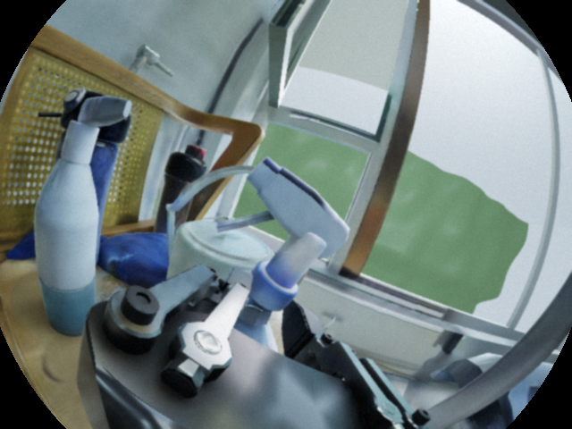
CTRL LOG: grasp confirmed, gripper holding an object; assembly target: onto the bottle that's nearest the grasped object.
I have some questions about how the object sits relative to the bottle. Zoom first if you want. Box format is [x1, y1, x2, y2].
[180, 190, 380, 390]
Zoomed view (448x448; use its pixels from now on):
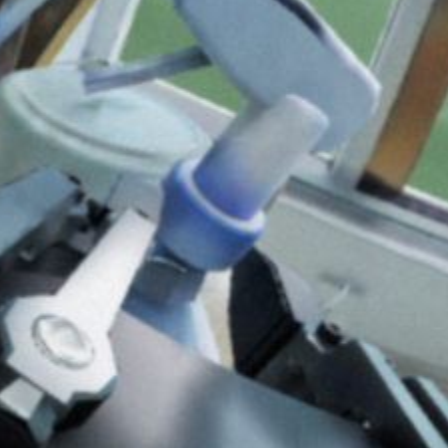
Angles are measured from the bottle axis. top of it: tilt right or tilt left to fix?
left
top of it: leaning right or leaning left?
right
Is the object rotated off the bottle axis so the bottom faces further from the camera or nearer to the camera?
Further
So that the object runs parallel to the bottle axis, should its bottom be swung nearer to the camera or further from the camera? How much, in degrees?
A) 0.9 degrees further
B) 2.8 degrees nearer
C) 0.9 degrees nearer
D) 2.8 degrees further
B
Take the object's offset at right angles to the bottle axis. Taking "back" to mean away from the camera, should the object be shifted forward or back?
back
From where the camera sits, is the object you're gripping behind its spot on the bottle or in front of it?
In front
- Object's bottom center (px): x=192, y=230
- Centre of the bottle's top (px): x=174, y=249
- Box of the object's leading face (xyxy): [145, 192, 235, 272]
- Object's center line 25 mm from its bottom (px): x=242, y=170
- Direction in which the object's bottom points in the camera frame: [-0.59, 0.79, 0.16]
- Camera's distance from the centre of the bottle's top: 15.6 cm
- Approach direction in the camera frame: [-0.36, 0.93, 0.11]
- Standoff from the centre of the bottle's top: 12 mm
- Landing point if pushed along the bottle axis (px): x=179, y=262
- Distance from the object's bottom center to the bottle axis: 7 mm
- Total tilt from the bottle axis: 15.7 degrees
